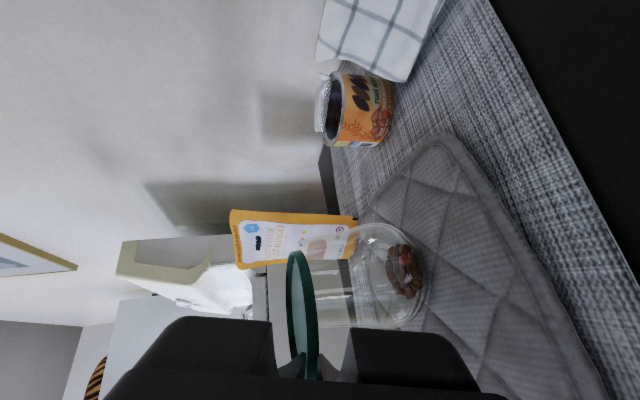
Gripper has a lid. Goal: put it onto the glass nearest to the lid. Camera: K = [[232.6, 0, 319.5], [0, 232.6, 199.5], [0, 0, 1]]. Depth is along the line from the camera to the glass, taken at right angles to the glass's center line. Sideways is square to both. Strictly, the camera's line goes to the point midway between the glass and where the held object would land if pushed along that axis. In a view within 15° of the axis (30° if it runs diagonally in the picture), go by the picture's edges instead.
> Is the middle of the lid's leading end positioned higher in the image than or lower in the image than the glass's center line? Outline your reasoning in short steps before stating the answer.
Leading end at [302, 312], glass at [301, 282]
Gap along the axis ≈ 4.0 mm
Pushed straight on, it lands at [307, 311]
Its miss has a component of 29.6 px toward the bottom of the picture
Scale that way ≈ 1.36 px/mm
Offset = 29.6 / 1.36 = 21.8 mm
So: Lower

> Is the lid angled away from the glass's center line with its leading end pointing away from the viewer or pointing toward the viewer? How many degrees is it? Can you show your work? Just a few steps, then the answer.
If it were straight, the lid would be seen about 81° from end-on
It's seen about 80° from end-on
Its rear end leans 81 - 80 = 1° toward the viewer, so its leading end points away from the viewer
So: Away, 1°
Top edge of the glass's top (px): [297, 240]
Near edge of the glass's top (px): [309, 278]
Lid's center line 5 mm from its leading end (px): [295, 313]
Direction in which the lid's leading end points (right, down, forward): [0.96, -0.01, 0.27]
